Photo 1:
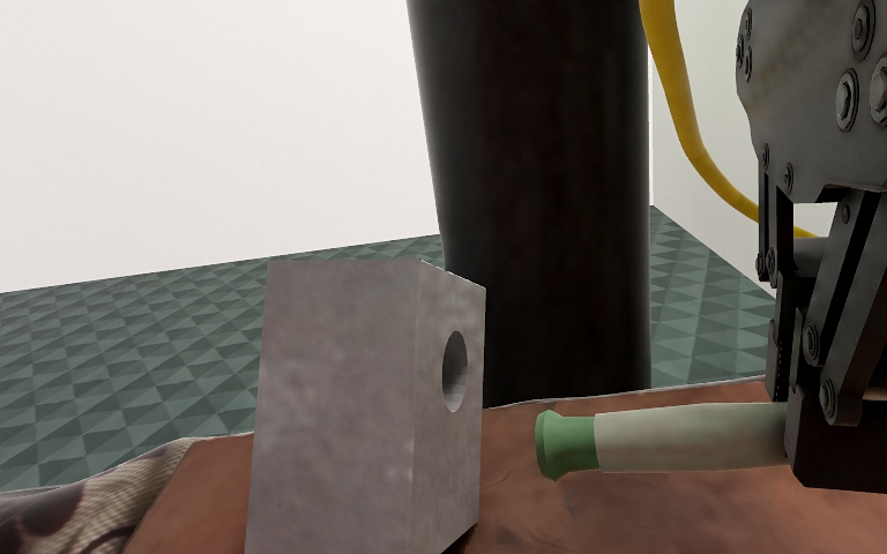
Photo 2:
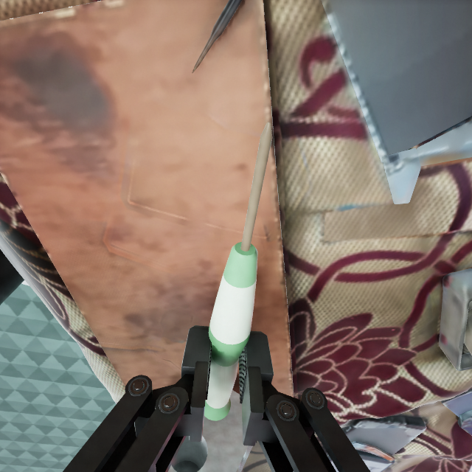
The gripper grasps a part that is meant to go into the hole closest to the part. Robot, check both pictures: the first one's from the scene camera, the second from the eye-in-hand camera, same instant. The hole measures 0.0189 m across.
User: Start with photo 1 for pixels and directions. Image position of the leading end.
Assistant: (543, 445)
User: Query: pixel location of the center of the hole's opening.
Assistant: (455, 371)
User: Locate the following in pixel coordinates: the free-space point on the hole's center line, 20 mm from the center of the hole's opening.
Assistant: (539, 375)
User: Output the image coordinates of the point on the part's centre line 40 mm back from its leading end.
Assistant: (748, 435)
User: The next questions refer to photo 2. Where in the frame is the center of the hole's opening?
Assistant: (188, 451)
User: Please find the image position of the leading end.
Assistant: (215, 405)
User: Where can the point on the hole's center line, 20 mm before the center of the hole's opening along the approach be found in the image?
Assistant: (191, 430)
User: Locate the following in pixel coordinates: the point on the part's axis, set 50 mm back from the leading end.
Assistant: (225, 352)
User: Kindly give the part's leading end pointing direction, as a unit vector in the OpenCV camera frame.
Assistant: [-0.12, 0.77, 0.62]
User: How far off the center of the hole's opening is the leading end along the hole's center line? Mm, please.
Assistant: 21.7 mm
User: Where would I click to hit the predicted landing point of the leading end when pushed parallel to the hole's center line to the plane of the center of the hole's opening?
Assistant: (210, 428)
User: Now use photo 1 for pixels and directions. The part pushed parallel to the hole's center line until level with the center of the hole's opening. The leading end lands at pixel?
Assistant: (448, 437)
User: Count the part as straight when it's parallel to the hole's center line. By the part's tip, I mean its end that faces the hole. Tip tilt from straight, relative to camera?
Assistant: 4.0° away from the camera.
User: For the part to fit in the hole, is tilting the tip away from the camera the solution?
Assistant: No
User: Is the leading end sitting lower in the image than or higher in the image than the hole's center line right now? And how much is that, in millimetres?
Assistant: Lower, 15.1 mm
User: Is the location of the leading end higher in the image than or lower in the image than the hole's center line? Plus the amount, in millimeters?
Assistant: Lower, 15.1 mm
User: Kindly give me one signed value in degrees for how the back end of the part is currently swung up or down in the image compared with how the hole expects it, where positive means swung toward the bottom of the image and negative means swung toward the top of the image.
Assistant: -7.9°
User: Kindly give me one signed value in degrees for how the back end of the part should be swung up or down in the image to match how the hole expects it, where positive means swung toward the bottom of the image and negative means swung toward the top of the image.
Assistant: +7.9°
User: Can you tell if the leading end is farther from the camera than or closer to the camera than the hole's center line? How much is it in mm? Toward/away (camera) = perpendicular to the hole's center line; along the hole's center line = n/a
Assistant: Closer, 2.1 mm
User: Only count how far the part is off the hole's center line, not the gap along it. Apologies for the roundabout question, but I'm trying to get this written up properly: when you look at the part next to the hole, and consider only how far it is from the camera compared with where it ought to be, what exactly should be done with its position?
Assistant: Move it farther from the camera
